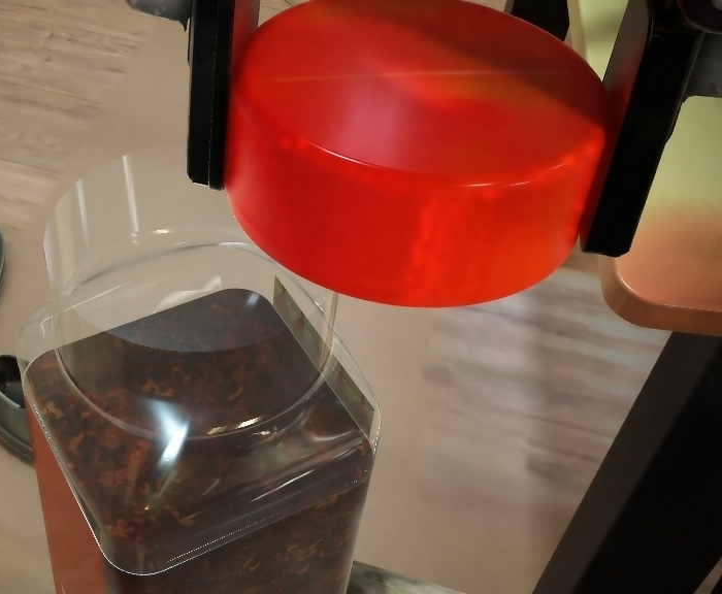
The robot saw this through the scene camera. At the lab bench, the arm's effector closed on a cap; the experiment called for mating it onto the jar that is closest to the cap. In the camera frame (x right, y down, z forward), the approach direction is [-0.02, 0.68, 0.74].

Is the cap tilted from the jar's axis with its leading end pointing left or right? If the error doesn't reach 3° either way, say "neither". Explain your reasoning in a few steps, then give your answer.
Leading end at (400, 194)
20 mm back along its center line: (421, 86)
If it were straight, that would be at (421, 93)
The difference has a component of 0.6 px right
At about 6.85 px/mm, that's 0.6 / 6.85 = 0.1 mm
Its top leans asin(0.1 / 20) = 0° that way
So: neither

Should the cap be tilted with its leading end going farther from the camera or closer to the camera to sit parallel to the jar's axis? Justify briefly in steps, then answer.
If it were straight, the cap would be seen about 49° from end-on
It's seen about 54° from end-on
Its top leans 54 - 49 = 5° farther from the camera, so its leading end points closer to the camera
So: Farther

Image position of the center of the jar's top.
(194, 237)

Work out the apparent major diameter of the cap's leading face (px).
356 px

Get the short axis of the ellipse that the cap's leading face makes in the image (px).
205 px

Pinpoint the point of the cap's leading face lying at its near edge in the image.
(400, 312)

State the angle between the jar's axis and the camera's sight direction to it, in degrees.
46°

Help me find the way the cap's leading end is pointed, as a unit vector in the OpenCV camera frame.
[-0.03, 0.74, 0.67]

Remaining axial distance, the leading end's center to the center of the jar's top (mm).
11.5 mm

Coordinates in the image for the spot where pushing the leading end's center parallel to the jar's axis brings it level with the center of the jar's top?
(390, 245)
